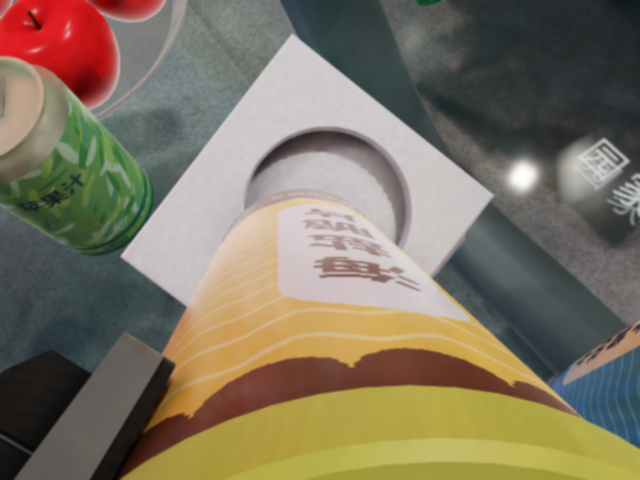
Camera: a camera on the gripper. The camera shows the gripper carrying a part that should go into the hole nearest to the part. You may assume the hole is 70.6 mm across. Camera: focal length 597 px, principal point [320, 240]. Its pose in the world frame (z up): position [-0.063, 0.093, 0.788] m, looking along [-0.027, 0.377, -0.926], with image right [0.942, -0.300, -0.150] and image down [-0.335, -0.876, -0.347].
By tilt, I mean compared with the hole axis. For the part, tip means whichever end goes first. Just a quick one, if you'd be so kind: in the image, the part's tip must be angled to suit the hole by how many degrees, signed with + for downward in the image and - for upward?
+7°
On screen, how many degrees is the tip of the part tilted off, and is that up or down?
7°, up
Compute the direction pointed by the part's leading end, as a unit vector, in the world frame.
[-0.03, 0.54, -0.84]
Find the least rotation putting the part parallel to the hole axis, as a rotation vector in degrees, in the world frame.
[-7, 1, 1]
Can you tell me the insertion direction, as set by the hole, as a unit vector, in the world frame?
[-0.05, 0.44, -0.90]
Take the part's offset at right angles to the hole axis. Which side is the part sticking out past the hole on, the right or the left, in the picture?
left
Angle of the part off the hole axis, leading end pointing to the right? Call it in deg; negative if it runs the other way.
-1
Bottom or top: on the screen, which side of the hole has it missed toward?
bottom
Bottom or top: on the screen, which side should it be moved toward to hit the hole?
top
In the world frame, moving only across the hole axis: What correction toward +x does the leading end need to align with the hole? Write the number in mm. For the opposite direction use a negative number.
18.2
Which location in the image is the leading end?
[301, 273]
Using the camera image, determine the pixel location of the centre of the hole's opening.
[327, 212]
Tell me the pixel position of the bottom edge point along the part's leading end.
[301, 354]
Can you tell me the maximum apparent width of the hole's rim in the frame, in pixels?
172 px
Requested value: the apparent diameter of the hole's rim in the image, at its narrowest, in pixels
169 px
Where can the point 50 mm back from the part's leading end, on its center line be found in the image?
[307, 309]
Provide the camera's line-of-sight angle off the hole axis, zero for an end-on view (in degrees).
3°
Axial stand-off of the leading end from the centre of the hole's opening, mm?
Can't tell exactly when looking along the axis: roughly 4 to 30 mm. A look from the side would help.
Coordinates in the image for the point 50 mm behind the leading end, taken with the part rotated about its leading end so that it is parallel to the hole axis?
[304, 290]
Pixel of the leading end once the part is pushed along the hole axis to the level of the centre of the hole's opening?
[301, 271]
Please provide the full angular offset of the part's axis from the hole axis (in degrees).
7°
